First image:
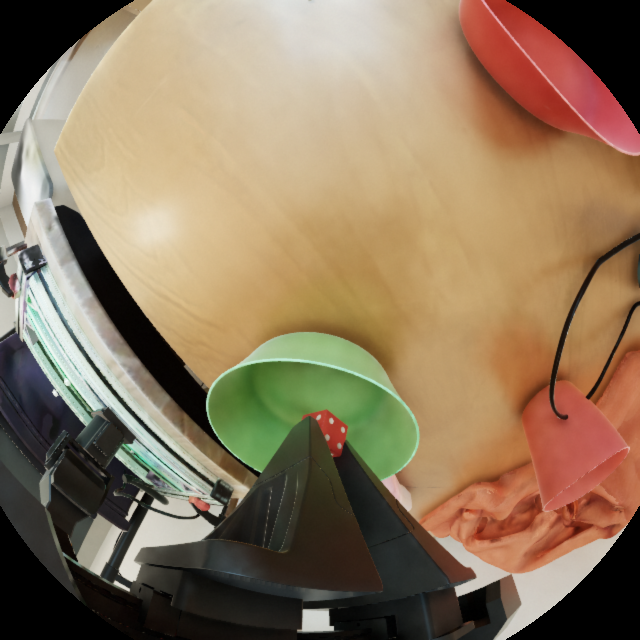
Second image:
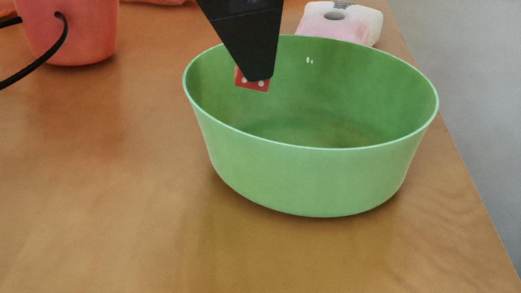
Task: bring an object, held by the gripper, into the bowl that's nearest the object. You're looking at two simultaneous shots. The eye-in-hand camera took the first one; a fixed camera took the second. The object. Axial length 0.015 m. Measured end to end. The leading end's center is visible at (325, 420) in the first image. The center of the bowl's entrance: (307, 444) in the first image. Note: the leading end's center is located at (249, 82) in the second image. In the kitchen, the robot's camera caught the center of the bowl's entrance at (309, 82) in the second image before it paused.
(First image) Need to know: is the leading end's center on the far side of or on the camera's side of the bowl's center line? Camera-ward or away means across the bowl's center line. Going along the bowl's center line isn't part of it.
Camera's side

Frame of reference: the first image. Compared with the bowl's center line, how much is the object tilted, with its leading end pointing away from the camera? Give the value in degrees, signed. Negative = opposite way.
-10

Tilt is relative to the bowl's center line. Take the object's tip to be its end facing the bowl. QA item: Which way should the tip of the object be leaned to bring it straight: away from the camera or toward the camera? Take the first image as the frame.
The tip should be leaned 10° away from the camera.

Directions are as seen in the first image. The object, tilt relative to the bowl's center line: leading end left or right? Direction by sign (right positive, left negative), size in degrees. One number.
+5

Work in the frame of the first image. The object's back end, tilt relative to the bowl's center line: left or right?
Left

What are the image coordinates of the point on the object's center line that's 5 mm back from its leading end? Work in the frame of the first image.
(322, 430)

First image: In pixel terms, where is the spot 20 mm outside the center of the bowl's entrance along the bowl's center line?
(299, 475)

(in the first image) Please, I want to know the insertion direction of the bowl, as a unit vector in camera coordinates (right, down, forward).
[0.15, -0.47, 0.87]

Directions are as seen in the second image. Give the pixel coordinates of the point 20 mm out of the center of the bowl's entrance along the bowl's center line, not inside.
(314, 42)

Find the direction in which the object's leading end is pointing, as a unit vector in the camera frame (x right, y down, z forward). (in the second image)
[-0.24, 0.86, 0.46]

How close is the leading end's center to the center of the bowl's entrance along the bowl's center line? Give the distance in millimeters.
7.7 mm

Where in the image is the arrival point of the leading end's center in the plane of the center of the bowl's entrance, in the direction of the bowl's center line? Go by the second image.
(249, 98)

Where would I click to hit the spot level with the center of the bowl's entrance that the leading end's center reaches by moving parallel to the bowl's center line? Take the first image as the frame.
(328, 407)
